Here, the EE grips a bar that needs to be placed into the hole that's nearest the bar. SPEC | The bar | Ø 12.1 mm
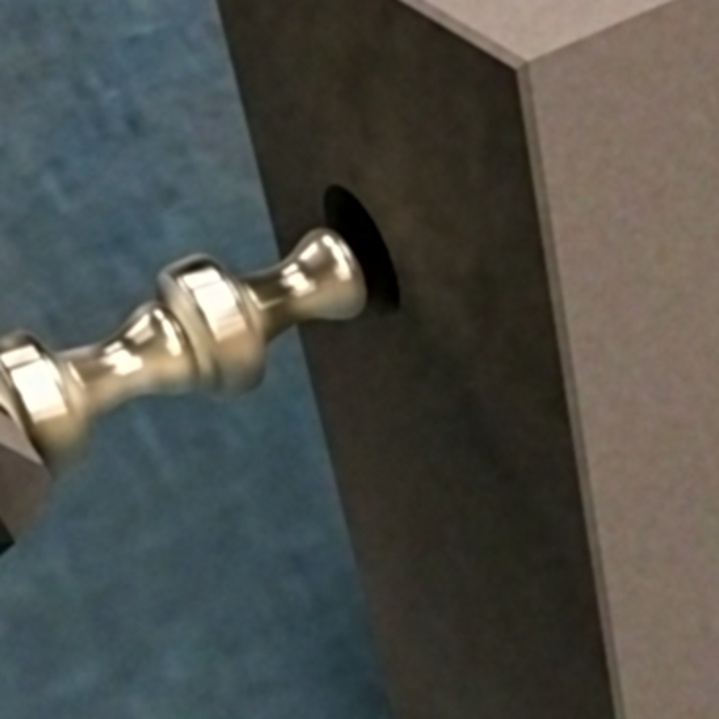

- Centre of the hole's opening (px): [361, 252]
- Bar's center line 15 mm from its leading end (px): [194, 335]
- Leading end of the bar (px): [352, 265]
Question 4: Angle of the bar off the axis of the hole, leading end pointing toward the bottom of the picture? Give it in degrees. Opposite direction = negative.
+0.5
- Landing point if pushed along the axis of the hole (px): [382, 251]
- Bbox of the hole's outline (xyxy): [323, 184, 399, 318]
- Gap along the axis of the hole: 3 mm
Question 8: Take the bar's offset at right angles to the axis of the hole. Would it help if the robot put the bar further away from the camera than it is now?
Yes
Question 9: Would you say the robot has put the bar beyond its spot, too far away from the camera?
No
